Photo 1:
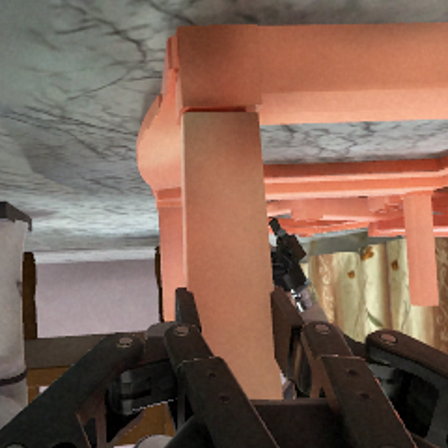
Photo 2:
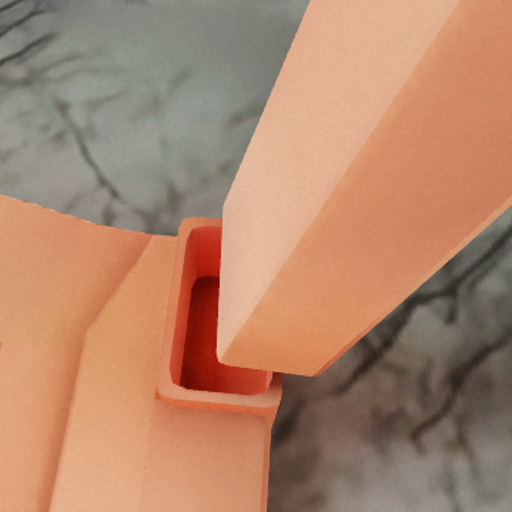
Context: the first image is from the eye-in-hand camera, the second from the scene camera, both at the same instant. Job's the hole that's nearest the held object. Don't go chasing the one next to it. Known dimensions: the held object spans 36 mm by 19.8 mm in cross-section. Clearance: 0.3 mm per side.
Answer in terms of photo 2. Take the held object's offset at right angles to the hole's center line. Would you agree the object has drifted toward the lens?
No
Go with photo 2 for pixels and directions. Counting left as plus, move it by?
8.1 mm
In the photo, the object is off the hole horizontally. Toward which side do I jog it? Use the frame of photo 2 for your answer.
The left side
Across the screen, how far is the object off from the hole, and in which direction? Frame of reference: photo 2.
8.1 mm to the right
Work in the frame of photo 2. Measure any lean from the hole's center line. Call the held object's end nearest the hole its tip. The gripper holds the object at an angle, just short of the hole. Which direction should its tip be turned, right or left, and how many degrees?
Right, 13 degrees
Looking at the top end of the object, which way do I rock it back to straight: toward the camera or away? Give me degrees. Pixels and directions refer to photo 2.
Toward the camera, 3°
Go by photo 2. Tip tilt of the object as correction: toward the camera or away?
As correction, the tip should be tilted 3° away from the camera.
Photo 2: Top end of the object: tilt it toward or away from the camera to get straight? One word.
toward
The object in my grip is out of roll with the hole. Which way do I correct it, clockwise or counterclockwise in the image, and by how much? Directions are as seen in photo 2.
Clockwise, by 3°.
